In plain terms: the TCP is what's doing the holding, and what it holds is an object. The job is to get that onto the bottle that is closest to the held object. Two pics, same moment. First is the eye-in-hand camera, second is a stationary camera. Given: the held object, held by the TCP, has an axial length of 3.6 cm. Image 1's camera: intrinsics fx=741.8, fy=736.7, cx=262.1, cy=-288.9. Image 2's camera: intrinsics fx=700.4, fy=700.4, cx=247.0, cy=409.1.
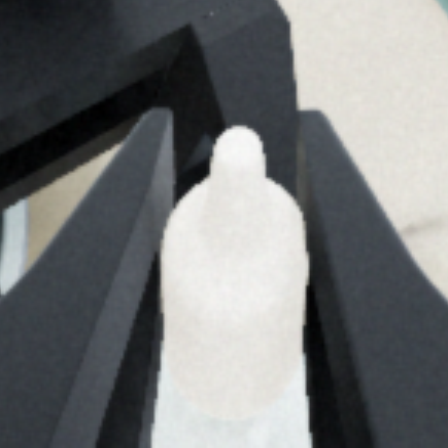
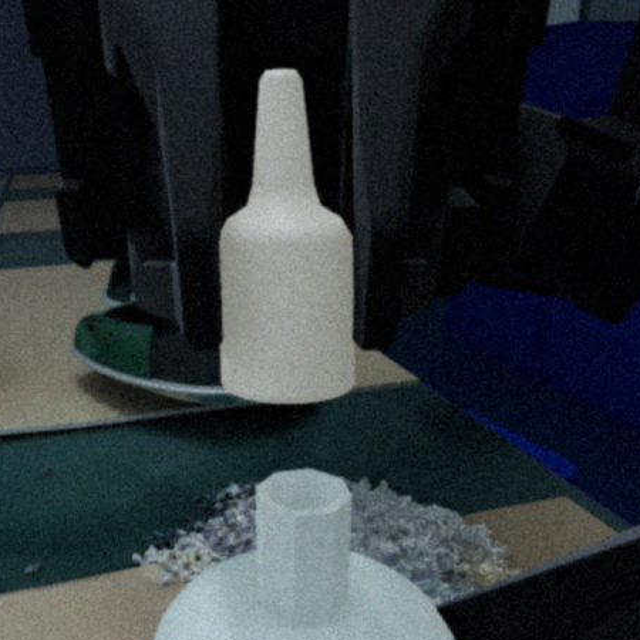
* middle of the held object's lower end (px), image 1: (234, 329)
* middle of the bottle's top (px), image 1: (219, 380)
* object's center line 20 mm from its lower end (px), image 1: (231, 232)
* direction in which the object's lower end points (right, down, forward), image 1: [0.00, 0.90, 0.44]
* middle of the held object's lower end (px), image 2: (287, 380)
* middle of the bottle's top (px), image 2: (303, 490)
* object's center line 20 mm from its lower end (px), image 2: (288, 220)
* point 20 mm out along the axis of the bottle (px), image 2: (302, 350)
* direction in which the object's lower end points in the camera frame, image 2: [0.02, 0.93, 0.36]
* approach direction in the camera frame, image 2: [0.03, 0.92, 0.39]
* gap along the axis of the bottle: 15.4 mm
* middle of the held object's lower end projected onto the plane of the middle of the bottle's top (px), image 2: (288, 485)
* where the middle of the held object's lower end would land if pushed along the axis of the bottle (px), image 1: (233, 395)
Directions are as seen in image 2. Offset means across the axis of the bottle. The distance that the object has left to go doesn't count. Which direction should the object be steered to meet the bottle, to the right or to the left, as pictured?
It should be steered to the right.
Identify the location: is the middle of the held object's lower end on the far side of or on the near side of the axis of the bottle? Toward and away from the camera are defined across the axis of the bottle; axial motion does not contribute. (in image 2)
far side
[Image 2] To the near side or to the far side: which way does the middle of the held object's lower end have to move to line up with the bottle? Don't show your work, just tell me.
near side
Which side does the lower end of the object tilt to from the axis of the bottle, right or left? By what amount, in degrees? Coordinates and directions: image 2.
left, 1 deg
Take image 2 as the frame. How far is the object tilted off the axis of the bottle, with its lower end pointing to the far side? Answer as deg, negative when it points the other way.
-2
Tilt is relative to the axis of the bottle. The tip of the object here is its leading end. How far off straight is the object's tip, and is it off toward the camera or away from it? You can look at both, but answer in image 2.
2°, toward the camera
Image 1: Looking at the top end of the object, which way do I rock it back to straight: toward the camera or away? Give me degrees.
Away from the camera, 2°
